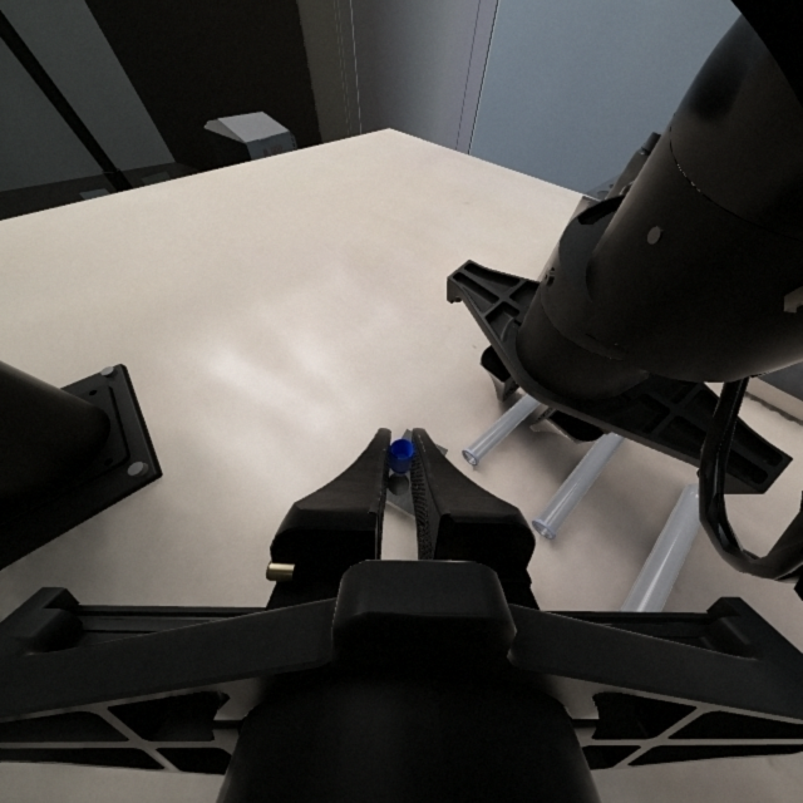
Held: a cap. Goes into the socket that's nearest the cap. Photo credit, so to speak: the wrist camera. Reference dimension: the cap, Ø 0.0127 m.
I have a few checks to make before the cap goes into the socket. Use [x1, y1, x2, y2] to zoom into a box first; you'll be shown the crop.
[320, 390, 450, 520]
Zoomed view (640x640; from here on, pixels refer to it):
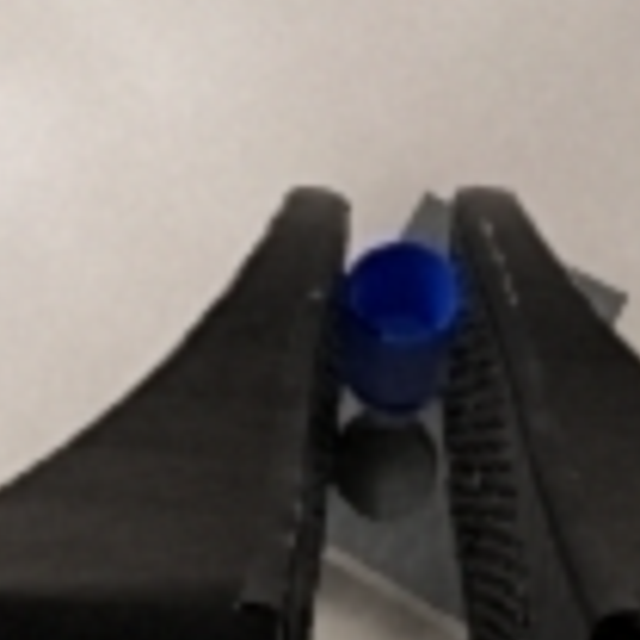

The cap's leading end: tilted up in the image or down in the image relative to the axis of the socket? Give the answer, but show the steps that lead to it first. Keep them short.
Leading end at (394, 377)
10 mm back along its center line: (399, 325)
If it were straight, that would be at (397, 348)
The difference has a component of 24.4 px up in the image
At about 9.89 px/mm, that's 24.4 / 9.89 = 2.5 mm
Its top leans asin(2.5 / 10) = 14° that way, so its leading end points down in the image
Answer: Down

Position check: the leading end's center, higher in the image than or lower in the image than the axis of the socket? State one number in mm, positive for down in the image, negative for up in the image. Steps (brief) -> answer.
Leading end at (394, 377), socket at (384, 462)
Gap along the axis ≈ 34.0 mm
Pushed straight in, it lands at (388, 450)
Its miss has a component of 11.8 px up in the image
Scale that way ≈ 7.96 px/mm
Offset = 11.8 / 7.96 = 1.5 mm
Answer: -1.5

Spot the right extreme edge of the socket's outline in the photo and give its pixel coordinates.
(439, 462)

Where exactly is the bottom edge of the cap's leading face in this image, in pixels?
(395, 424)

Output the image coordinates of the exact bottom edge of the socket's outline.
(384, 520)

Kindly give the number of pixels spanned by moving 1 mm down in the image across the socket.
8.0

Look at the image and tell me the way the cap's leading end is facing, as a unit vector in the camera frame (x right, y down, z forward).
[-0.05, 0.71, 0.71]

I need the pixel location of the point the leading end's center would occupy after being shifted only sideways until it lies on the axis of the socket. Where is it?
(390, 391)
